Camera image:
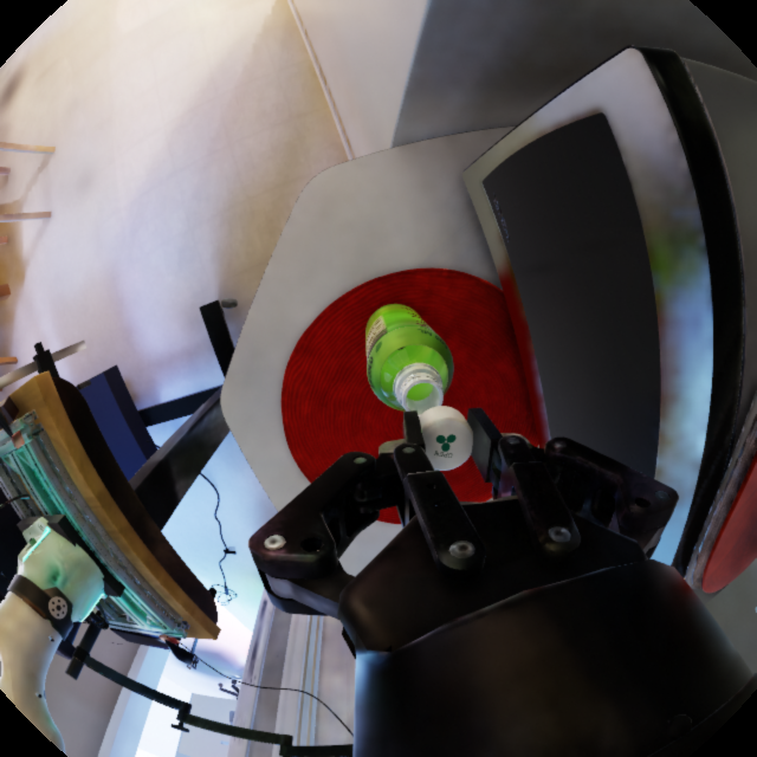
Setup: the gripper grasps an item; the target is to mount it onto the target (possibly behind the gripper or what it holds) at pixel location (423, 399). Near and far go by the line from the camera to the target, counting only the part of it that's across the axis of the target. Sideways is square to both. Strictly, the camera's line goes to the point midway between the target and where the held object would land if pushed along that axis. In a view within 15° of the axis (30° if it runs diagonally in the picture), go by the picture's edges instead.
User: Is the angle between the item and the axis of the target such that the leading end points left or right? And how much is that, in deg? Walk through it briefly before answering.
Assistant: Leading end at (440, 431)
10 mm back along its center line: (443, 439)
If it were straight, that would be at (444, 440)
The difference has a component of 0.1 px left
At about 1.97 px/mm, that's 0.1 / 1.97 = 0.1 mm
Its tail end leans asin(0.1 / 10) = 1° that way, so its leading end points right
=> 1° right

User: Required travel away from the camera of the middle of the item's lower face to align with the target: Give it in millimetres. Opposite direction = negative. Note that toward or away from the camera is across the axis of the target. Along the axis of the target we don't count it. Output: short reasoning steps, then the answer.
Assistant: Leading end at (440, 431), target at (423, 399)
Gap along the axis ≈ 27.2 mm
Pushed straight on, it lands at (430, 410)
Its miss has a component of 13.4 px away from the camera
Scale that way ≈ 1.49 px/mm
Offset = 13.4 / 1.49 = 9.0 mm
=> -9.0
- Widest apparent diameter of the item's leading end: 56 px
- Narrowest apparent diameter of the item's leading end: 50 px
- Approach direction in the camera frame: [-0.04, -0.33, 0.94]
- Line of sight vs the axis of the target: 25°
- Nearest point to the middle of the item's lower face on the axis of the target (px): (431, 419)
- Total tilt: 6°
